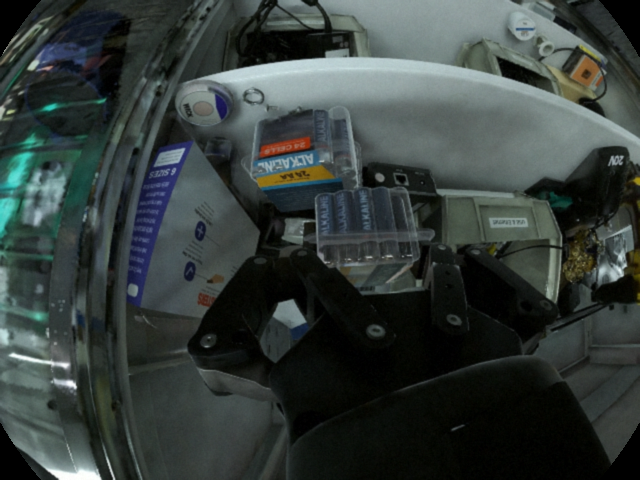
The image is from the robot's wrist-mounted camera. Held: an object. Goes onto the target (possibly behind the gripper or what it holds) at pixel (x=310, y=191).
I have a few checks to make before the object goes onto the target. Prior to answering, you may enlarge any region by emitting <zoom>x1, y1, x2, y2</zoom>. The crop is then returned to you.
<zoom>160, 10, 470, 320</zoom>
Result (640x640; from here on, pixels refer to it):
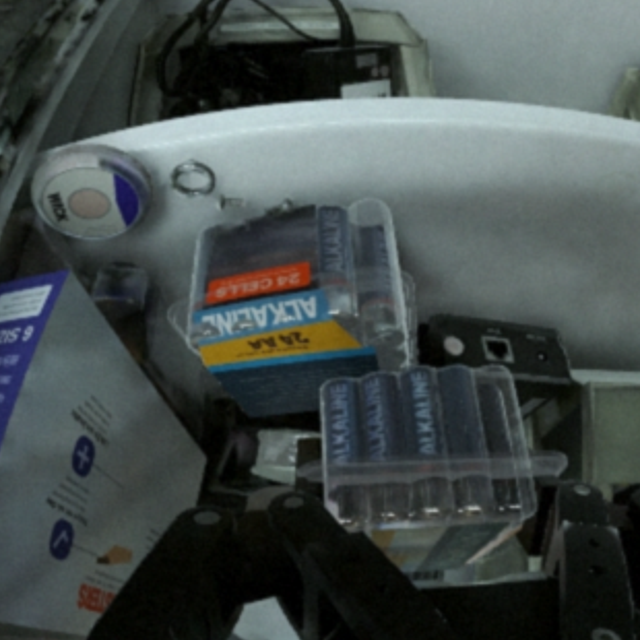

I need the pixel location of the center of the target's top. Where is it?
(311, 373)

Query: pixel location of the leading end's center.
(407, 418)

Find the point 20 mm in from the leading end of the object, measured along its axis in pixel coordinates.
(413, 475)

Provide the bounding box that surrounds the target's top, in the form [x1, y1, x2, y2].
[181, 308, 410, 420]

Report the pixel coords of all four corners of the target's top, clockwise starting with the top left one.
(181, 341), (403, 308), (410, 401), (248, 420)

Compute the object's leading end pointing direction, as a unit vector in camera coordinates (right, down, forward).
[-0.04, -0.93, 0.37]

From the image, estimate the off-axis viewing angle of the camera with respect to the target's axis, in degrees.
63

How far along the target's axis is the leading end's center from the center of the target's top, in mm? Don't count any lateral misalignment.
27 mm

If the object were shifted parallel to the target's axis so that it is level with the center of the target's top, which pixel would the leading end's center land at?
(398, 347)

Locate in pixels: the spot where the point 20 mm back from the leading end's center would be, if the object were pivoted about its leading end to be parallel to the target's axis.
(413, 477)

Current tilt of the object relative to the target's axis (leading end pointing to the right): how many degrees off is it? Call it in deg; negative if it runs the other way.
1

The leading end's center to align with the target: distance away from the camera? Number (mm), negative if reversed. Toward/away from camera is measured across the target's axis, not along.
15

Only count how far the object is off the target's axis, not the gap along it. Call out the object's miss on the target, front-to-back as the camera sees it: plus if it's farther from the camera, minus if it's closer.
-15 mm

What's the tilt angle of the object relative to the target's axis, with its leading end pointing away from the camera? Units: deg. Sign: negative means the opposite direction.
5

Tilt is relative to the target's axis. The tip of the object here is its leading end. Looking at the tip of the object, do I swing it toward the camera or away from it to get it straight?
Toward

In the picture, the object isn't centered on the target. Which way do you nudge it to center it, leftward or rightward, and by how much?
Leftward, 32 mm

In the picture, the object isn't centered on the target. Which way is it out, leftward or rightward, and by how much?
Rightward, 32 mm

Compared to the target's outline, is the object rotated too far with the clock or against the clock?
with

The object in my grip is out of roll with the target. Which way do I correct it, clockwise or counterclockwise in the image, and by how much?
Counterclockwise, by 9°.
